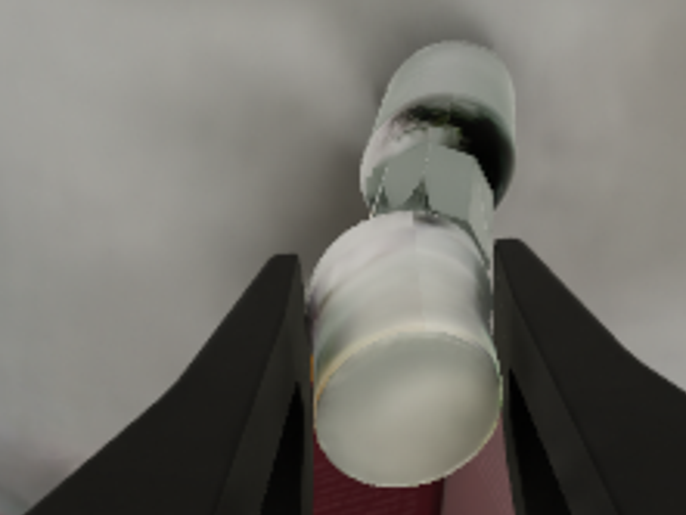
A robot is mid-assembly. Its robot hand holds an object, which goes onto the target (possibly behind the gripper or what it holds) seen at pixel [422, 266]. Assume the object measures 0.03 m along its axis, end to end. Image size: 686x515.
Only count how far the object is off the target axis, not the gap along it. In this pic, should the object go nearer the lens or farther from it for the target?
Farther

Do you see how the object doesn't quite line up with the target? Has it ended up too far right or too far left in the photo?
It's ended up too far left.

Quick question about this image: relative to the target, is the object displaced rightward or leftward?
It's displaced leftward.

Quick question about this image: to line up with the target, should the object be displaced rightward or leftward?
It should be displaced rightward.

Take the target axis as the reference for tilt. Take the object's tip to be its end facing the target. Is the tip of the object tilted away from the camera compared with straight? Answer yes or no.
yes

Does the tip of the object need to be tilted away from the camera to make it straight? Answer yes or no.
no

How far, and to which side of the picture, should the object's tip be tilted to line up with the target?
7° to the right

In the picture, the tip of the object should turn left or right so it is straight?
right

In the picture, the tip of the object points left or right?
left
